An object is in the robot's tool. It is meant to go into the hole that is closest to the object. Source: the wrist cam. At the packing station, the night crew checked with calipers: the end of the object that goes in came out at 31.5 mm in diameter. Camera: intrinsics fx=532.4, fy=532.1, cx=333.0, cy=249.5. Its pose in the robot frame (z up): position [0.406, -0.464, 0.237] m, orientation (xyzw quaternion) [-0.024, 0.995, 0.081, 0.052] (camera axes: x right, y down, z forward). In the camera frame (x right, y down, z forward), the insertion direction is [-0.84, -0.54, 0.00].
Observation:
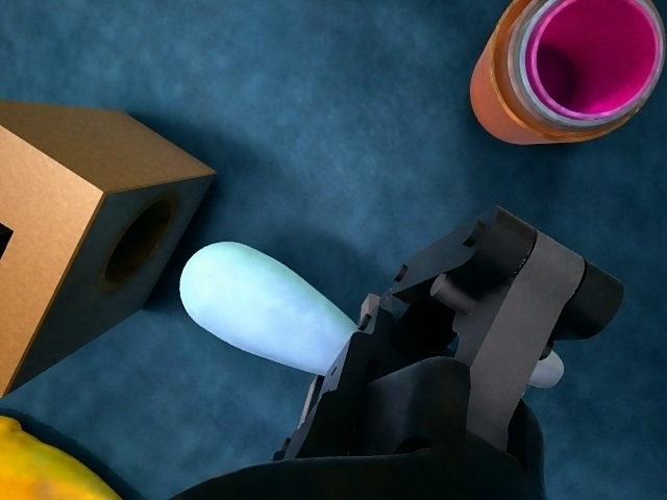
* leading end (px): (186, 264)
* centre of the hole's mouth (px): (140, 241)
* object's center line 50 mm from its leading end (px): (317, 336)
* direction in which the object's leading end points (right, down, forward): [-0.86, -0.49, -0.12]
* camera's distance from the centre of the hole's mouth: 19.1 cm
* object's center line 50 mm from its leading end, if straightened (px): (314, 347)
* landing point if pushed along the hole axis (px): (140, 234)
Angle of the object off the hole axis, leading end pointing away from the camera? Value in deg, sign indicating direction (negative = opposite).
-6.4
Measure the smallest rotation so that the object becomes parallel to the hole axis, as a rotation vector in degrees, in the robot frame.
[4, 6, -2]
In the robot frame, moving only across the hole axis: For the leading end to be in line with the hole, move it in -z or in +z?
-z
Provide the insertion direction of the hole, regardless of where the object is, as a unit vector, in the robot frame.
[0.87, -0.50, 0.00]
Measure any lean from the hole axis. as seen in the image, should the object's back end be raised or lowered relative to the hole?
it should be lowered.
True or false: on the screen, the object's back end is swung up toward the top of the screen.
True
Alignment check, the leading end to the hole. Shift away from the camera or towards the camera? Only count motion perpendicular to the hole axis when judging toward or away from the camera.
away
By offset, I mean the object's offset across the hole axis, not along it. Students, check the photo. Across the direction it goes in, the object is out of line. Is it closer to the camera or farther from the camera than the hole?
Closer
